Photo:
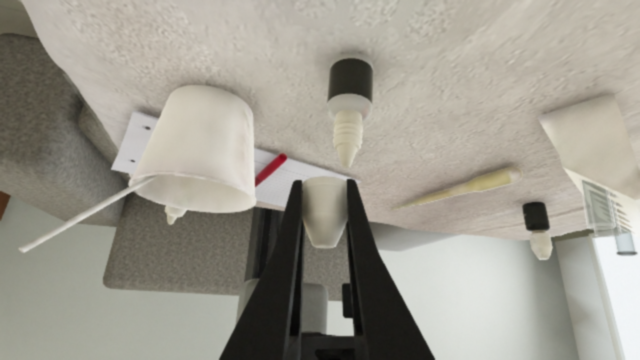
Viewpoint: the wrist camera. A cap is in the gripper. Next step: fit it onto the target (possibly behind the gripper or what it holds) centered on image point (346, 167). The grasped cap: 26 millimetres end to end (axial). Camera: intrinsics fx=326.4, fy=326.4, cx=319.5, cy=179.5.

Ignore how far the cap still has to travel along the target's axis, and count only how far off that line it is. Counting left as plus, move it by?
-9 mm
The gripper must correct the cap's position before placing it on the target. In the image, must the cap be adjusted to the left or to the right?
To the right
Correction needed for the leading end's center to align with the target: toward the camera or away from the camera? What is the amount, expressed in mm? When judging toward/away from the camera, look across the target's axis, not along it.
Away, 9 mm
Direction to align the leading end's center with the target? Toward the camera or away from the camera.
Away
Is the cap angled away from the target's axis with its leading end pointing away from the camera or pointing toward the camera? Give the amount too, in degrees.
Toward, 1°
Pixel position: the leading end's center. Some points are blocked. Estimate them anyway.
(325, 184)
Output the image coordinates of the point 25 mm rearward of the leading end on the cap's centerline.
(324, 245)
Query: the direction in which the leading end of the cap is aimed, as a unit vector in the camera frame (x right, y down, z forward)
[0.03, -0.94, 0.35]
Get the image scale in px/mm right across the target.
2.2
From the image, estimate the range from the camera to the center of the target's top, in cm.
14.8 cm
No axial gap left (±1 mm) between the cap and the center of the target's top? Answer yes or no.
No
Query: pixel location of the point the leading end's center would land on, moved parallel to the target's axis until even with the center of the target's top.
(326, 158)
